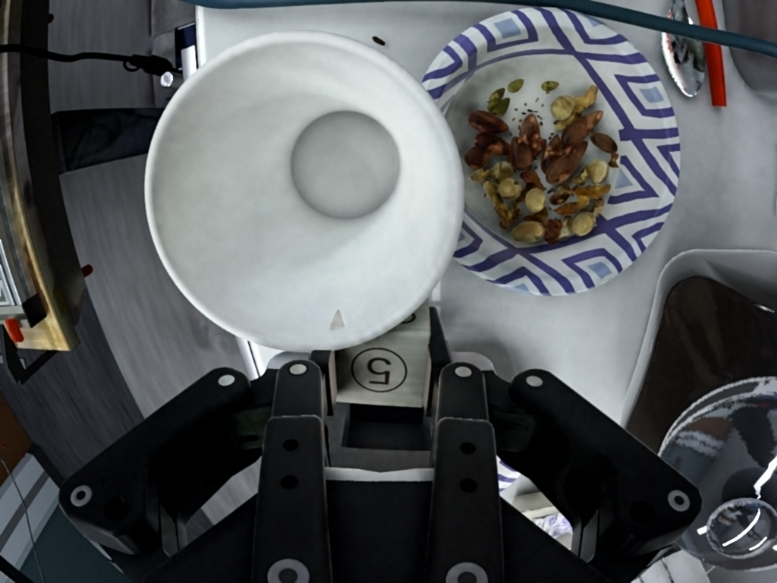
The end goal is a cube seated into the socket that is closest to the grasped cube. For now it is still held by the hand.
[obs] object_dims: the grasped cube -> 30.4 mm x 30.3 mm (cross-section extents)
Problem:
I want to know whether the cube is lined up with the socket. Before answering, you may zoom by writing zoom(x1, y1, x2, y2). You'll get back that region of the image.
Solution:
zoom(270, 290, 470, 490)
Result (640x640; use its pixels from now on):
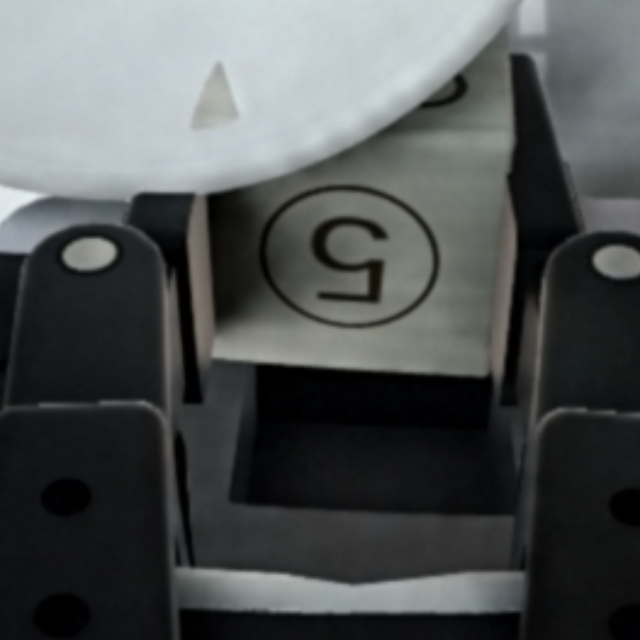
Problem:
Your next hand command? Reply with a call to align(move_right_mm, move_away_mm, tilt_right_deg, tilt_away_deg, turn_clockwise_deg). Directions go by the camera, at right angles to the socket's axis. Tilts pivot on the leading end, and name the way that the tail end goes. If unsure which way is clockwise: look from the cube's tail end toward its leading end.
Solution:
align(3.0, -7.2, 1, 1, -3)
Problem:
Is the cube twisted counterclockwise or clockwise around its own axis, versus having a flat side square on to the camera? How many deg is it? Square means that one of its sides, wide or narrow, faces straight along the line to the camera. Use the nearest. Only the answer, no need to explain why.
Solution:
clockwise, 4 deg
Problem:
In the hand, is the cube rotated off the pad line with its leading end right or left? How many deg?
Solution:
0 deg
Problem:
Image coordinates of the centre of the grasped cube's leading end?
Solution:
[358, 283]
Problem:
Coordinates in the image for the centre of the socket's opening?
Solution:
[376, 412]
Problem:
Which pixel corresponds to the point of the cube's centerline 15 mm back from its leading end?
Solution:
[360, 177]
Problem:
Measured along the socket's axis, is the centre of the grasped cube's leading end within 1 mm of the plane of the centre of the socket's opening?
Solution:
no
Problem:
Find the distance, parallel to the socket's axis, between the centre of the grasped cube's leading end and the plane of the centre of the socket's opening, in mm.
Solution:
13.8 mm
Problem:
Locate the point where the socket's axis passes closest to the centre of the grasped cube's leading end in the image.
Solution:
[382, 324]
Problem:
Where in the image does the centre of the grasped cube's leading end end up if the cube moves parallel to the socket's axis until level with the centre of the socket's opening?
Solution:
[353, 370]
